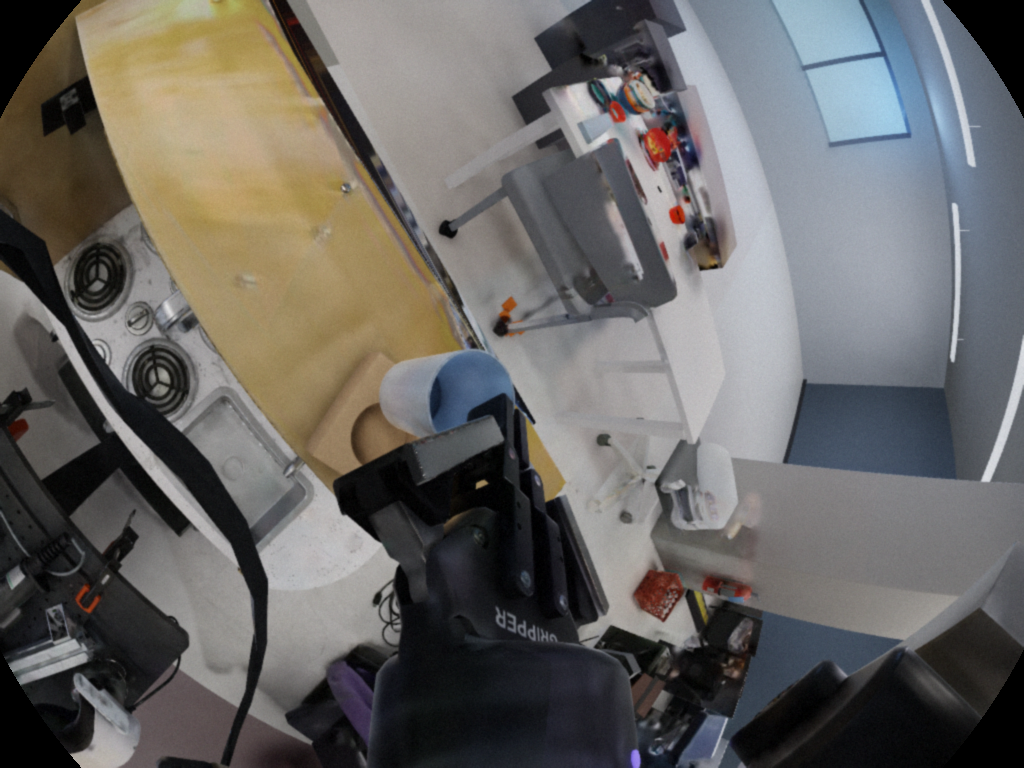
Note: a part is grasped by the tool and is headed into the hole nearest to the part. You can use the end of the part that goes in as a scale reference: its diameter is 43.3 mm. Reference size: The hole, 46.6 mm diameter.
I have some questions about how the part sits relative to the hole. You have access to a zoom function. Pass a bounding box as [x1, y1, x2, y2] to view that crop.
[300, 250, 570, 520]
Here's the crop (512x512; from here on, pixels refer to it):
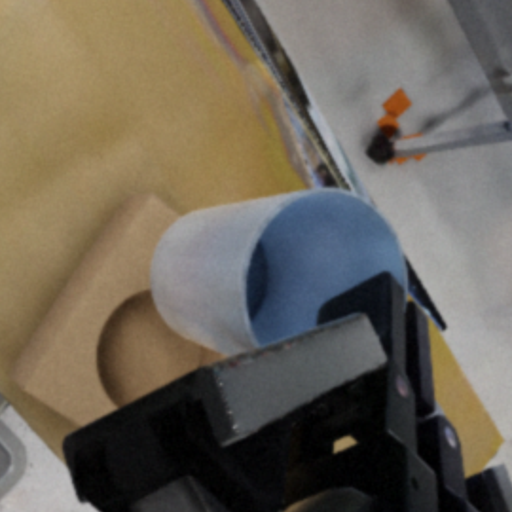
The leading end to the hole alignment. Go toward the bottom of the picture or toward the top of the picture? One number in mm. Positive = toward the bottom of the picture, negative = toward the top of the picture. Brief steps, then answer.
Leading end at (210, 276), hole at (160, 356)
Gap along the axis ≈ 28.6 mm
Pushed straight in, it lands at (175, 271)
Its miss has a component of 85.5 px toward the top of the picture
Scale that way ≈ 2.92 px/mm
Offset = 85.5 / 2.92 = 29.3 mm
Answer: 29.3
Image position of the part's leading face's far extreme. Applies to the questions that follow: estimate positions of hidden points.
(266, 292)
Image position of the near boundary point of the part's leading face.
(150, 258)
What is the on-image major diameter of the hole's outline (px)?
135 px
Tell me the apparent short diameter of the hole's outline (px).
123 px
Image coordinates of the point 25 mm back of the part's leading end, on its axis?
(249, 280)
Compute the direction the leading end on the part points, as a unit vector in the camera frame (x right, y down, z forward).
[-0.65, -0.02, 0.76]
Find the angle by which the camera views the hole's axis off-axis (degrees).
23°
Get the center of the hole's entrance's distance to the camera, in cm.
26.2 cm
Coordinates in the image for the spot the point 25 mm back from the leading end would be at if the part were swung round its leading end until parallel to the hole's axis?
(248, 280)
